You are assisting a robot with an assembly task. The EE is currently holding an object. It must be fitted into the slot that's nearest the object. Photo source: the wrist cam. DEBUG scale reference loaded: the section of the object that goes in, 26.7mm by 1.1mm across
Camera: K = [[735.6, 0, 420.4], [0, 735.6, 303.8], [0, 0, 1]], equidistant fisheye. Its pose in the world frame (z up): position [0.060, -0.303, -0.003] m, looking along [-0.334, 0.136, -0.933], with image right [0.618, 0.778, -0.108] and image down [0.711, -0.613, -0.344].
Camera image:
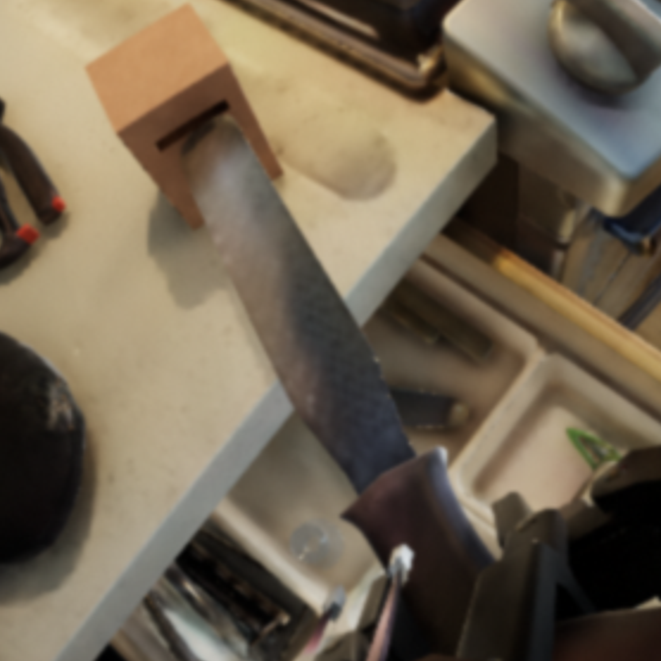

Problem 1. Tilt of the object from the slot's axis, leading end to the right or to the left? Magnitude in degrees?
right, 2°
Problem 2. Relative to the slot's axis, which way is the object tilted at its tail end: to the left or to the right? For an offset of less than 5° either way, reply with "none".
none
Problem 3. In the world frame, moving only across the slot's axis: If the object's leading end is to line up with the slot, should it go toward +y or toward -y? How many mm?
-y, 2 mm
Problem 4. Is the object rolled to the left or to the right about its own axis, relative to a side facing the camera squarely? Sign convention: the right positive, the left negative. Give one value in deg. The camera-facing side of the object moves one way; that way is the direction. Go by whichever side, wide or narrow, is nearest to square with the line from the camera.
-16
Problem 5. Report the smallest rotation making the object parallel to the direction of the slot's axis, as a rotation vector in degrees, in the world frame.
[1, 10, 2]
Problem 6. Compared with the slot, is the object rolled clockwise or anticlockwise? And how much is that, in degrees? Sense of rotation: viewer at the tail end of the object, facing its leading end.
anticlockwise, 13°
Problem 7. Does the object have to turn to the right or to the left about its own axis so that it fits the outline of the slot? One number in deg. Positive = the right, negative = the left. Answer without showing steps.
+13
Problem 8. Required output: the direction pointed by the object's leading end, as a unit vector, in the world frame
[-0.98, 0.12, -0.18]
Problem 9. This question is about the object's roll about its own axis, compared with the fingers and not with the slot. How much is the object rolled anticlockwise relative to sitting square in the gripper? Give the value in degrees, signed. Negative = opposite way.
+5
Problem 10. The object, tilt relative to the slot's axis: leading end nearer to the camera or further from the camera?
further
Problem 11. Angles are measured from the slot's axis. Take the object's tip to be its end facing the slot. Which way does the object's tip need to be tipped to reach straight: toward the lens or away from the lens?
Toward the lens, by 10°.
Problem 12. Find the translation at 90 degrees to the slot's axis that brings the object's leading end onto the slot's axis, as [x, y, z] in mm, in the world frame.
[-0.2, -1.7, 1.6]
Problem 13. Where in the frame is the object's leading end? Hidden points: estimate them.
(198, 127)
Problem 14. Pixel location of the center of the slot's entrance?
(191, 125)
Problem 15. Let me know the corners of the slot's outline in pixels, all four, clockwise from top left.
(152, 143), (225, 97), (230, 107), (159, 152)
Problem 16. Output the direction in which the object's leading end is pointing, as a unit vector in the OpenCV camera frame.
[-0.49, -0.71, 0.51]
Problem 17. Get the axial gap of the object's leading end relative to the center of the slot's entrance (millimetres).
2 mm
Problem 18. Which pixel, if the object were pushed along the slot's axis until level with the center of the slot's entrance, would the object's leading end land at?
(197, 125)
